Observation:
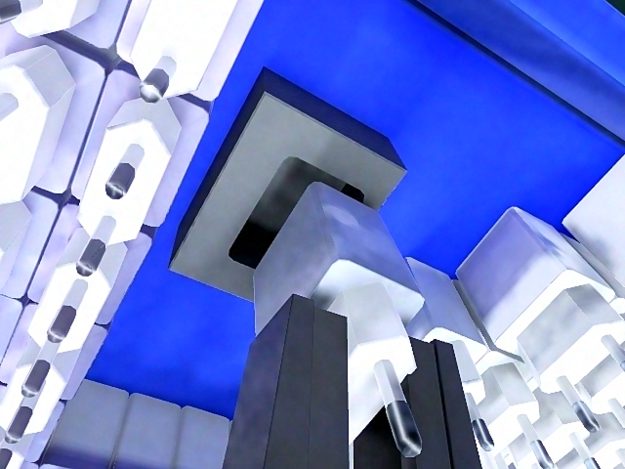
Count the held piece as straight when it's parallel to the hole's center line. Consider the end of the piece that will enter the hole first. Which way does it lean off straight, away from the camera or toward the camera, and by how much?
Away from the camera, 3°
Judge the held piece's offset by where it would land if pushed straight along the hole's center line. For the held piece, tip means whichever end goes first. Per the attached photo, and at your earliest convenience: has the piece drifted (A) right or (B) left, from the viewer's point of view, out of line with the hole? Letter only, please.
A
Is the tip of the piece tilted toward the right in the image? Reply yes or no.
no
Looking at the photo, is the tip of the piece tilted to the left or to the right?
To the left.
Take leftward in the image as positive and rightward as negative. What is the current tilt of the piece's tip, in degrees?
2°
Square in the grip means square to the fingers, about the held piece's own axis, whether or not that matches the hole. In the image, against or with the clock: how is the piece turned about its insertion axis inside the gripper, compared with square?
with the clock
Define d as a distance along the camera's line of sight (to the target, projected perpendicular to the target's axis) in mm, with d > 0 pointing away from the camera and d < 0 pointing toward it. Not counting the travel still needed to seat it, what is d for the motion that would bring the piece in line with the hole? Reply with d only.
-2.0
